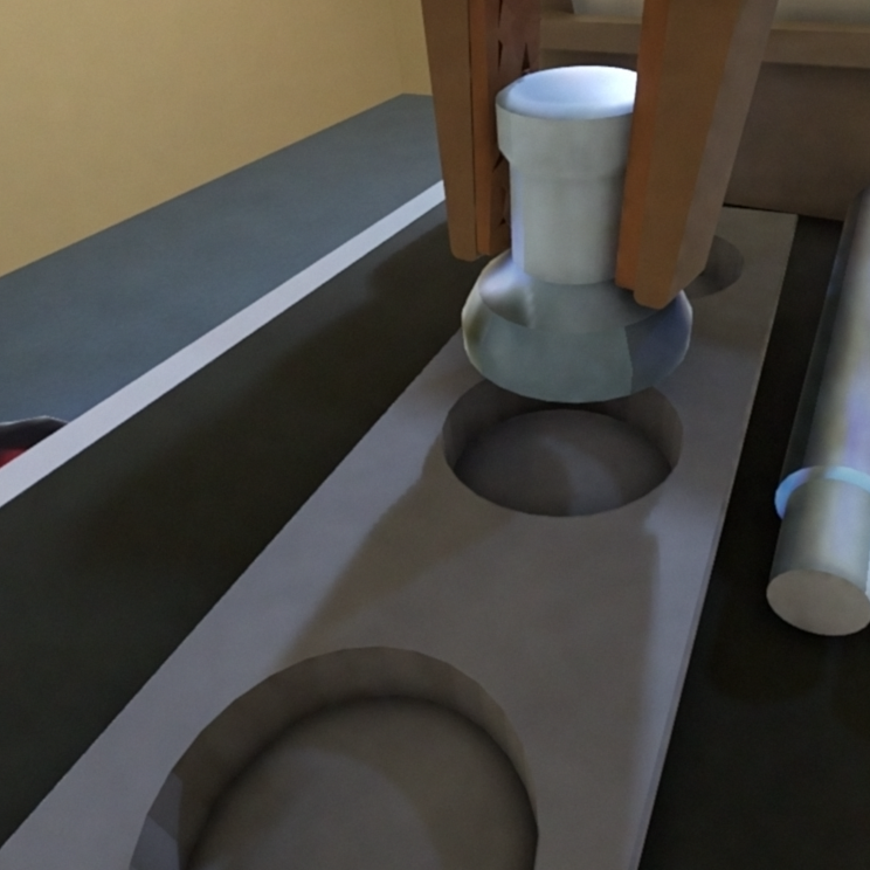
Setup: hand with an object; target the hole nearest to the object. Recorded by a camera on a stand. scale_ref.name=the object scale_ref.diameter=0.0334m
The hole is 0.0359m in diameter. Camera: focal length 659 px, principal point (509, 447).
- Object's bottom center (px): (575, 333)
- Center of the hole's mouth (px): (560, 428)
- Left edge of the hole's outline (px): (441, 427)
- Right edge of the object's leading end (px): (688, 331)
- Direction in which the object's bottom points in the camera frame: [0.06, 0.73, 0.68]
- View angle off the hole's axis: 50°
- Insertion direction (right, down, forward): [0.05, 0.75, 0.66]
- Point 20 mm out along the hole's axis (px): (560, 309)
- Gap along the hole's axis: 10.0 mm
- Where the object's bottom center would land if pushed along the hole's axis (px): (574, 386)
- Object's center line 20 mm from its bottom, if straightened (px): (576, 201)

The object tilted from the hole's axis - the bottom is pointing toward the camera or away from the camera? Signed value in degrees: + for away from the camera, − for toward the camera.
1

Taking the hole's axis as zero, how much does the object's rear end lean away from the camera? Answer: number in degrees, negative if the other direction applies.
-1

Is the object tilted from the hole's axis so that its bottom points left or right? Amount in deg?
0°

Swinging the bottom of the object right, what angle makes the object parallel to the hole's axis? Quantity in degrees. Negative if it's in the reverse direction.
0

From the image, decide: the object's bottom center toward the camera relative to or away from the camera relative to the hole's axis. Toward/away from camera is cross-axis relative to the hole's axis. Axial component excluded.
Away

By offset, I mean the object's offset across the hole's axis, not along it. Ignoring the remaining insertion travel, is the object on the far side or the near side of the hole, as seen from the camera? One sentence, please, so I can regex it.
It is on the far side.

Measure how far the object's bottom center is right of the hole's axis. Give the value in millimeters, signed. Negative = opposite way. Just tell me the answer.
2.1

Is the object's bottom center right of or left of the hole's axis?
Right
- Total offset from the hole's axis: 10.7 mm
